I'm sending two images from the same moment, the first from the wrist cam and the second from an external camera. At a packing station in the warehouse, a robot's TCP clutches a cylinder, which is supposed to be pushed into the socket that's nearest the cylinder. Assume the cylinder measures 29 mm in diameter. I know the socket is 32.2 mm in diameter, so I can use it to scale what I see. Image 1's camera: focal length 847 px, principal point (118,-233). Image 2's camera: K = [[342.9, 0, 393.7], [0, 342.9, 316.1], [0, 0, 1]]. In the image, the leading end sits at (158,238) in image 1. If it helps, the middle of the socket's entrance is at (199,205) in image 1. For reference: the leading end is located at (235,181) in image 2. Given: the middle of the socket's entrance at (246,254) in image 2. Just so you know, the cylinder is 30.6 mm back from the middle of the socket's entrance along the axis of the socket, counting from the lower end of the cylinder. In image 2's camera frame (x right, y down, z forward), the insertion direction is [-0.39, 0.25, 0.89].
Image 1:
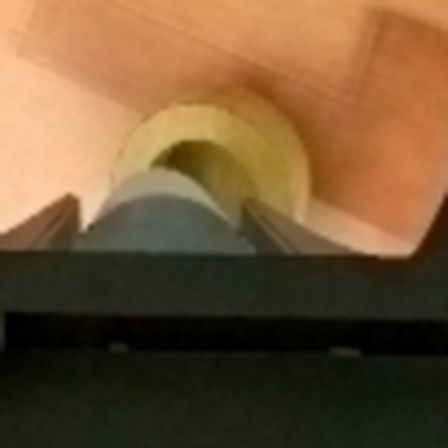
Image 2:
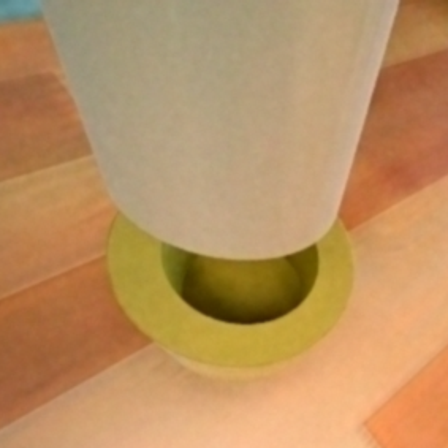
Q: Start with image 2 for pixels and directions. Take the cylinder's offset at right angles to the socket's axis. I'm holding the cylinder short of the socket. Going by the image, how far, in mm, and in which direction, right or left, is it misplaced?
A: 2 mm, left
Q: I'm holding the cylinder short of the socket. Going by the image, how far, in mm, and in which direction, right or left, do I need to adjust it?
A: 2 mm, right
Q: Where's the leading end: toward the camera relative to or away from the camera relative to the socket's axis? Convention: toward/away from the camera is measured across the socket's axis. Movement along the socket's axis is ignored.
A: Toward
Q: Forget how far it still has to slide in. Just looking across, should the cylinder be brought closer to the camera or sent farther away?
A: farther away
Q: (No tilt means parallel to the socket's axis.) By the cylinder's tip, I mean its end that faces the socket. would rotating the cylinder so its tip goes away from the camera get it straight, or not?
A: yes
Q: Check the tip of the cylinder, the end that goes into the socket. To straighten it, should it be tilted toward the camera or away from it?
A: Away from it
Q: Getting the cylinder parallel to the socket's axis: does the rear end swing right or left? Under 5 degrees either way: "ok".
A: ok
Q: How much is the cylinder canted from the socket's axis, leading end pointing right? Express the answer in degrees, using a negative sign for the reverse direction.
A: -0.7
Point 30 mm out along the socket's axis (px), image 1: (172,237)
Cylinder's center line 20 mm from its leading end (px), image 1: (159,249)
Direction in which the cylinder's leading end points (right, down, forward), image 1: [0.04, 0.39, 0.92]
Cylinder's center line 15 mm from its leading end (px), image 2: (234,65)
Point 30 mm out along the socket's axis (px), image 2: (248,169)
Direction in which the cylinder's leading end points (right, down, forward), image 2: [-0.35, 0.53, 0.77]
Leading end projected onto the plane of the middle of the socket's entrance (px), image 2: (238,265)
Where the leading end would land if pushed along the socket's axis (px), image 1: (187,205)
